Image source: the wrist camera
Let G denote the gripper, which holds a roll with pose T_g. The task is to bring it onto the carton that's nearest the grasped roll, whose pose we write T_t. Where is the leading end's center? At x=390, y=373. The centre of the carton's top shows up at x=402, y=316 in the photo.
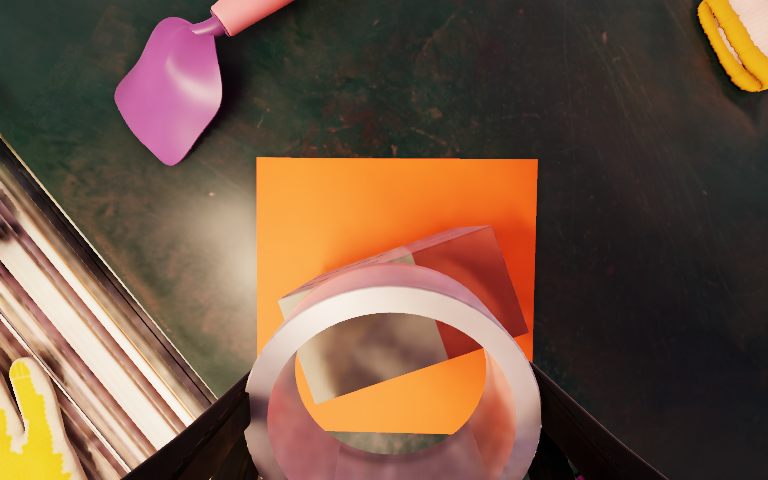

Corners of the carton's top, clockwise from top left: x=275, y=299, x=493, y=223, x=531, y=333, x=314, y=406
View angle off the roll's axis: 37°
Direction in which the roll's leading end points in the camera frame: [0.01, -0.17, 0.98]
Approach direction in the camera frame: [0.02, -0.03, 1.00]
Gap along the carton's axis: 21 mm
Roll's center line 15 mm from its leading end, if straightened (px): x=390, y=398
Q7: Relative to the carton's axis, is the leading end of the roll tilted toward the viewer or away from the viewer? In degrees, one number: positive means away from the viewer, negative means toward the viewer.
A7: -8
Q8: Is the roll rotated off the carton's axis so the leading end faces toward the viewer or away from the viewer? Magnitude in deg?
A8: 8° toward
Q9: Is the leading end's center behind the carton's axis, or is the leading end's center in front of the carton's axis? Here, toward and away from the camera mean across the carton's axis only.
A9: Behind
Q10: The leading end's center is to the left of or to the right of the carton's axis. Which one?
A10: Left
